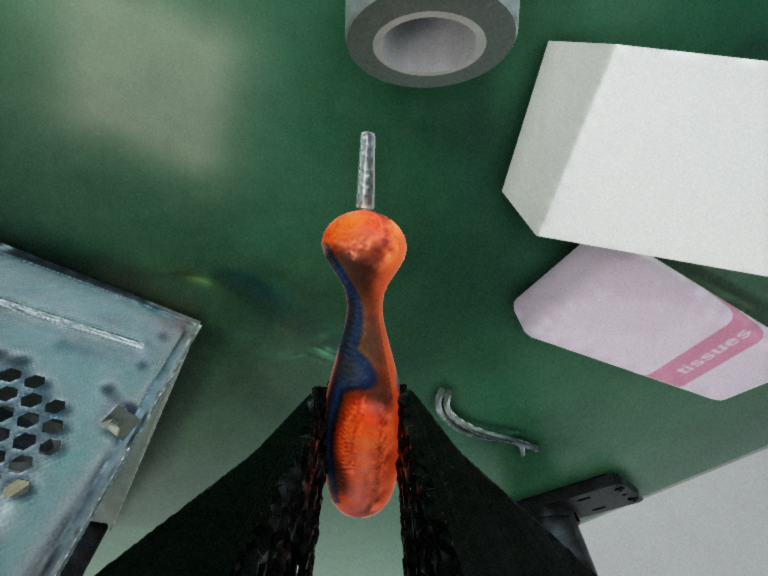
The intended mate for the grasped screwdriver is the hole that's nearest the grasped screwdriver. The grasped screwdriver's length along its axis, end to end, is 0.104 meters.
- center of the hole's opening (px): (428, 48)
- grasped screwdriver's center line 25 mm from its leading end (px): (365, 246)
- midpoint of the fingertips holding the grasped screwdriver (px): (363, 404)
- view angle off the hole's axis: 61°
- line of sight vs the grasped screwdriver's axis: 82°
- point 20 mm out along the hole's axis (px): (425, 141)
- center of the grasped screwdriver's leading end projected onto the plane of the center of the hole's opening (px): (369, 30)
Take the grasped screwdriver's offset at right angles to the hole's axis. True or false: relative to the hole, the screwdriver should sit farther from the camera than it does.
True
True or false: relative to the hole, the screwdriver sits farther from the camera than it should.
False
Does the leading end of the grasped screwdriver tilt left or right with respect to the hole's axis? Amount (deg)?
1° right
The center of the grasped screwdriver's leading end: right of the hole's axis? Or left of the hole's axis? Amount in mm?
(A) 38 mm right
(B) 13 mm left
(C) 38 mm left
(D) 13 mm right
B
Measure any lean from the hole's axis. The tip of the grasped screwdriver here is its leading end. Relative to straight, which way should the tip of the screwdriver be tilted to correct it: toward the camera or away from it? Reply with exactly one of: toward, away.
away
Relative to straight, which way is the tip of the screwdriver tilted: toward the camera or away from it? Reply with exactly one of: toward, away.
toward
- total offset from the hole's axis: 14 mm
